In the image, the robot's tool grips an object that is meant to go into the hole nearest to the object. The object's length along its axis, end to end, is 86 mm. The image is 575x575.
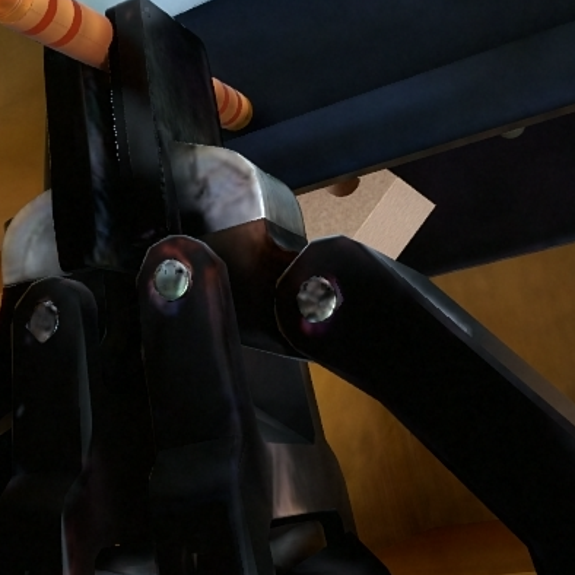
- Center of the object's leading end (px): (235, 112)
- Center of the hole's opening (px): (340, 177)
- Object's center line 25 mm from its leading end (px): (178, 83)
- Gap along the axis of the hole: 65.3 mm
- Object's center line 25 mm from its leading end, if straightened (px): (180, 78)
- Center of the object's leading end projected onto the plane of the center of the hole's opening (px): (334, 174)

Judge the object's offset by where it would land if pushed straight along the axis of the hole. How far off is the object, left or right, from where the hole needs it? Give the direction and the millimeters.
1.5 mm left

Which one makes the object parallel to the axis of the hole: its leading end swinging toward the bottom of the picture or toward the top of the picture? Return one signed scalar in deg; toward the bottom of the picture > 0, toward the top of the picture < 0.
+2

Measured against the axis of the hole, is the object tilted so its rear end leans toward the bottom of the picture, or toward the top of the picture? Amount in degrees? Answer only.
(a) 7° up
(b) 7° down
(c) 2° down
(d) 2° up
c

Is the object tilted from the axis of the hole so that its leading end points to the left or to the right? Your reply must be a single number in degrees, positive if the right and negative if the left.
+1

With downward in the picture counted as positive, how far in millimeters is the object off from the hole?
-0.9 mm

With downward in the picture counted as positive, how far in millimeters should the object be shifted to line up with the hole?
+0.9 mm
